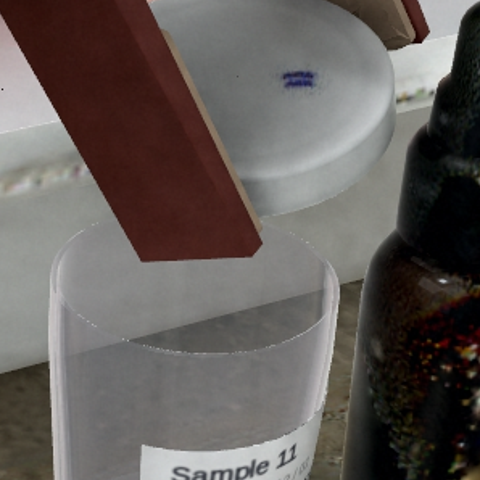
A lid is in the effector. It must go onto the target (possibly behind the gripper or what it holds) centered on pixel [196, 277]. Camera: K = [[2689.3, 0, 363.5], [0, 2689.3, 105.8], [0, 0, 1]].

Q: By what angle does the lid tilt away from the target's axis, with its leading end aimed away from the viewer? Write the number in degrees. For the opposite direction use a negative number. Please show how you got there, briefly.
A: If it were straight, the lid would be seen about 63° from end-on
It's seen about 51° from end-on
Its tail end leans 63 - 51 = 12° toward the viewer, so its leading end points away from the viewer
Answer: 12
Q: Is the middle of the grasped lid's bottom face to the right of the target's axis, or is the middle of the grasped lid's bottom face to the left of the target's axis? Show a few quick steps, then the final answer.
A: Leading end at (237, 116), target at (196, 277)
Gap along the axis ≈ 26.7 mm
Pushed straight on, it lands at (226, 251)
Its miss has a component of 27.6 px to the right
Scale that way ≈ 5.76 px/mm
Offset = 27.6 / 5.76 = 4.8 mm
Answer: Right
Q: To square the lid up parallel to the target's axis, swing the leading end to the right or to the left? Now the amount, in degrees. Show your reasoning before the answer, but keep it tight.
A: Leading end at (237, 116)
10 mm back along its center line: (236, 70)
If it were straight, that would be at (242, 64)
The difference has a component of 5.7 px to the left
At about 5.92 px/mm, that's 5.7 / 5.92 = 1.0 mm
Its tail end leans asin(1.0 / 10) = 6° that way, so its leading end points to the right
Answer: Left, 6°
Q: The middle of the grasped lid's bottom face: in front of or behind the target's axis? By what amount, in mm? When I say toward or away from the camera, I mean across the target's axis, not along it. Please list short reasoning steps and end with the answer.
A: Leading end at (237, 116), target at (196, 277)
Gap along the axis ≈ 26.7 mm
Pushed straight on, it lands at (226, 251)
Its miss has a component of 28.7 px away from the viewer
Scale that way ≈ 2.91 px/mm
Offset = 28.7 / 2.91 = 9.9 mm
Answer: Behind, 9.9 mm
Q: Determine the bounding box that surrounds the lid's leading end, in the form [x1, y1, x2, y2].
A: [79, 21, 396, 220]
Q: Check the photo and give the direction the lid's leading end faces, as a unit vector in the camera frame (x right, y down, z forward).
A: [0.00, 0.78, 0.63]
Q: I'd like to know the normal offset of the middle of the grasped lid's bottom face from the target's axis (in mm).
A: 11.0 mm
